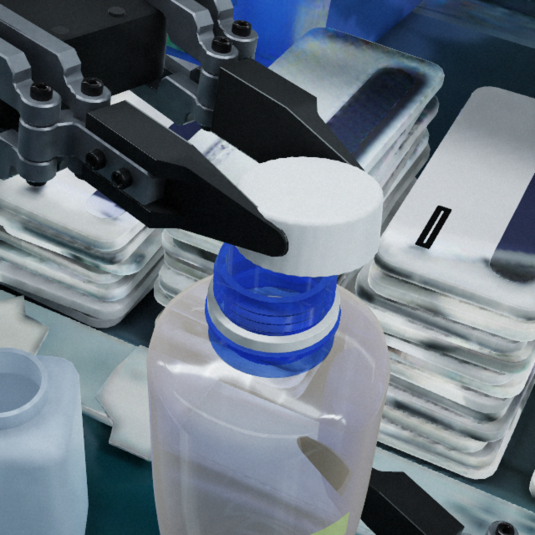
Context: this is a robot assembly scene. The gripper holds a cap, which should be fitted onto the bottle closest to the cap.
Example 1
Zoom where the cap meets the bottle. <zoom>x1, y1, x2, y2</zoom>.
<zoom>170, 110, 440, 380</zoom>
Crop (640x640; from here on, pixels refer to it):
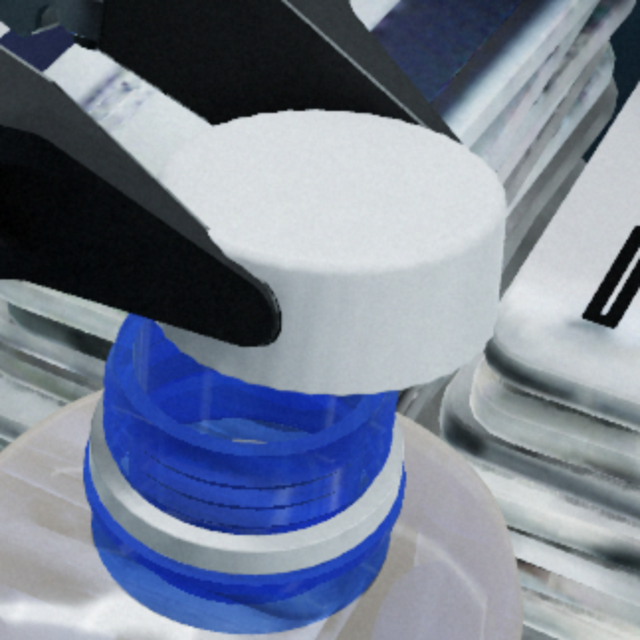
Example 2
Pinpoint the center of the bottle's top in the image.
[253, 356]
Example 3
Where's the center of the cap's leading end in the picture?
[323, 308]
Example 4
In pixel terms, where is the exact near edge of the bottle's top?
[242, 454]
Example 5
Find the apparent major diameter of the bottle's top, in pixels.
279
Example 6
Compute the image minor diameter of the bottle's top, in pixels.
186
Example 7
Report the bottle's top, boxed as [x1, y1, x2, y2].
[115, 266, 392, 453]
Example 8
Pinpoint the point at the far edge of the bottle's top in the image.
[262, 266]
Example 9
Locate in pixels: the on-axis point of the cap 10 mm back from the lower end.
[328, 225]
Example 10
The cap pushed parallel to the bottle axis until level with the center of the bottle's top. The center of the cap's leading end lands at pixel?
[319, 348]
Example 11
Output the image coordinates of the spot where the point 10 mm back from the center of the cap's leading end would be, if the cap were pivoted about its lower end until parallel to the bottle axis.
[331, 236]
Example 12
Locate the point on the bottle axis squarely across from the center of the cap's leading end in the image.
[256, 316]
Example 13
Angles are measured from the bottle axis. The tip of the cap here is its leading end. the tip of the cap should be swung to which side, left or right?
left
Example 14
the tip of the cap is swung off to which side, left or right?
right
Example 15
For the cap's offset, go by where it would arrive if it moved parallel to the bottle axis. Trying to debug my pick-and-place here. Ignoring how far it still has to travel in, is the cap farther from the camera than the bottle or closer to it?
Farther
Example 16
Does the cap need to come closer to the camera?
Yes.
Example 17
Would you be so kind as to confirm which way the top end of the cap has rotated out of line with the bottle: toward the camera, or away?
Away
